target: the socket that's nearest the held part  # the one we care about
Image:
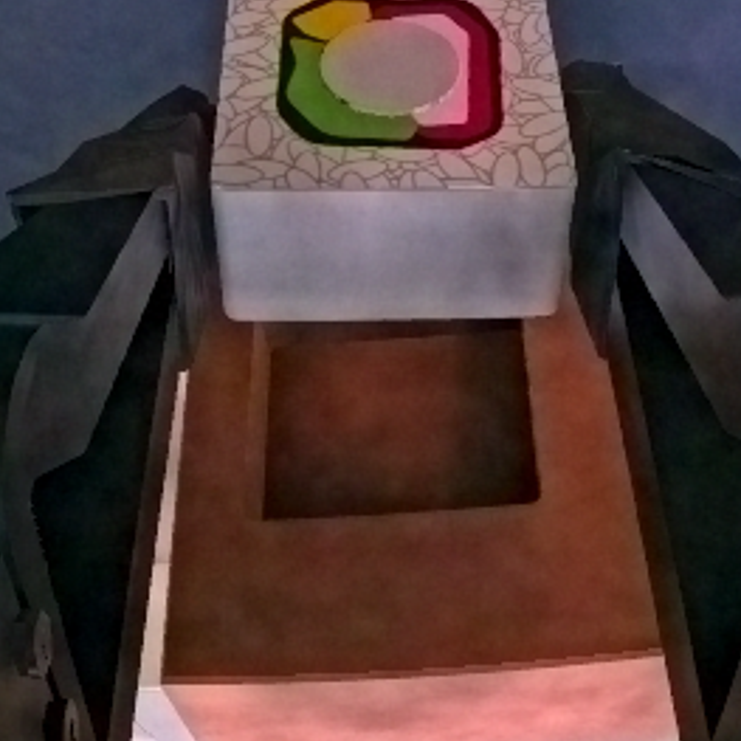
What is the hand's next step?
Tilt the held part's tail end 7 degrees to the left, pivoting on its leading end. Shift the held part 3.8 mm to the left and 3.8 mm toward the viewer. Then push it straight in.
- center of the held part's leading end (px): (387, 202)
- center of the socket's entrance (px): (388, 392)
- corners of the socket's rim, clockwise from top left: (256, 293), (519, 273), (542, 502), (242, 521)
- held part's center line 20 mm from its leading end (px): (389, 77)
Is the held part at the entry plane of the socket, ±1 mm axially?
no
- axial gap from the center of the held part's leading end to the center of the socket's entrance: 33.6 mm
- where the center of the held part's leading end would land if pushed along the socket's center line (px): (412, 366)
